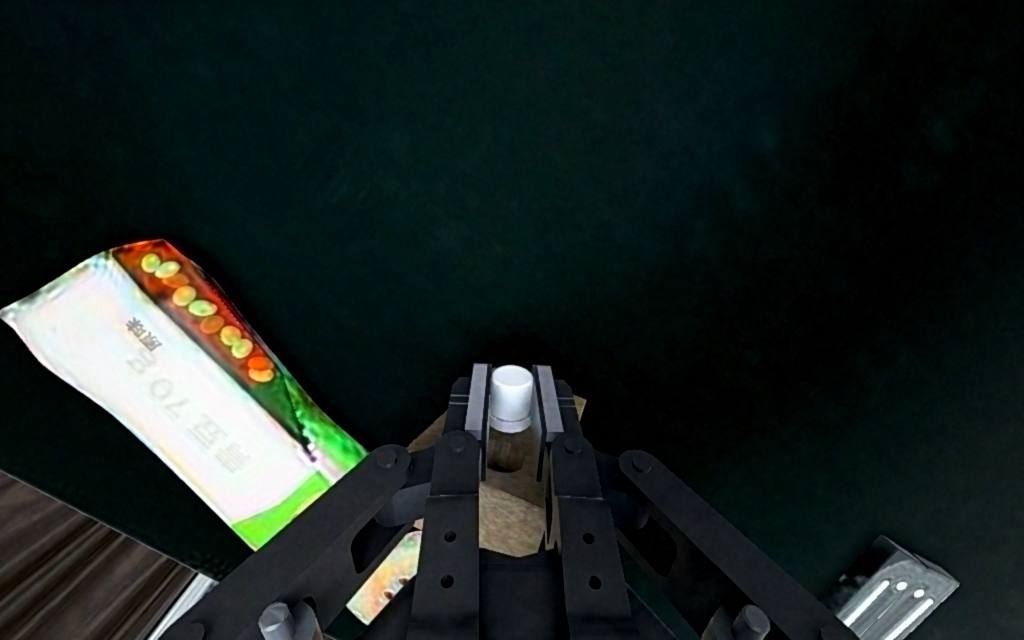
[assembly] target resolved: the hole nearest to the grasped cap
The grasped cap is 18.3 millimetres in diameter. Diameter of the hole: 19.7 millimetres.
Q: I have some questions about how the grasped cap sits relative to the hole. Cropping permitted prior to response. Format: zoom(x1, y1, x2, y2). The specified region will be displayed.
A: zoom(400, 320, 560, 480)
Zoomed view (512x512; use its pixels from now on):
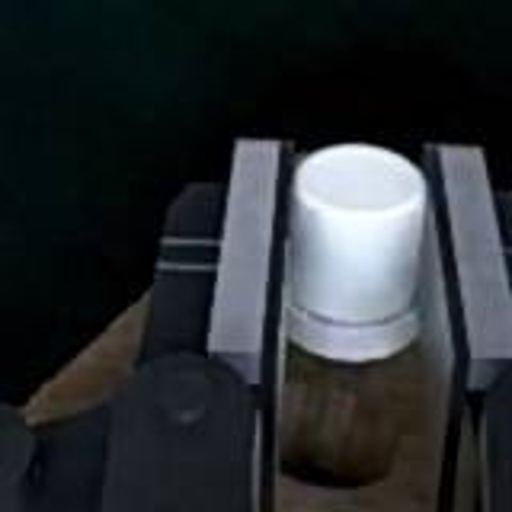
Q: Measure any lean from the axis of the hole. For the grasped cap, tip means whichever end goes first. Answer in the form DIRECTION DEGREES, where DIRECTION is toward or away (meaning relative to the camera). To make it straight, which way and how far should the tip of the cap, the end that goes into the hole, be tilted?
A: toward 11.3
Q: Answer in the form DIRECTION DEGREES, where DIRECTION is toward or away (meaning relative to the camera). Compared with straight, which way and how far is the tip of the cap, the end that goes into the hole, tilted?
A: away 11.3
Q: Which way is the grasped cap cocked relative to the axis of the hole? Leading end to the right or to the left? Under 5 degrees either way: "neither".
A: Right
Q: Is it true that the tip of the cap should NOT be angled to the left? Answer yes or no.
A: no
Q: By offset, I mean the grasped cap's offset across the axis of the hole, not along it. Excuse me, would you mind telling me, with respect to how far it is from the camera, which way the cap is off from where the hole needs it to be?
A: Too far from the camera
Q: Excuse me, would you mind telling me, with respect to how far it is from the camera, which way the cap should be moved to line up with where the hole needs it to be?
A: Nearer the camera
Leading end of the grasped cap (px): [348, 310]
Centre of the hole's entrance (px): [318, 432]
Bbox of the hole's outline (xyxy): [235, 382, 400, 488]
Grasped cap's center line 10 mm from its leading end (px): [354, 242]
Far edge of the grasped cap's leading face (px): [359, 263]
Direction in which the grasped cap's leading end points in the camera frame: [-0.07, 0.90, 0.44]
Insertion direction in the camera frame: [-0.24, 0.93, 0.27]
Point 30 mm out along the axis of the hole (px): [380, 203]
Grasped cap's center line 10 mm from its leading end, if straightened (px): [368, 236]
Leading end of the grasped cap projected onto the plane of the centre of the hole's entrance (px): [325, 396]
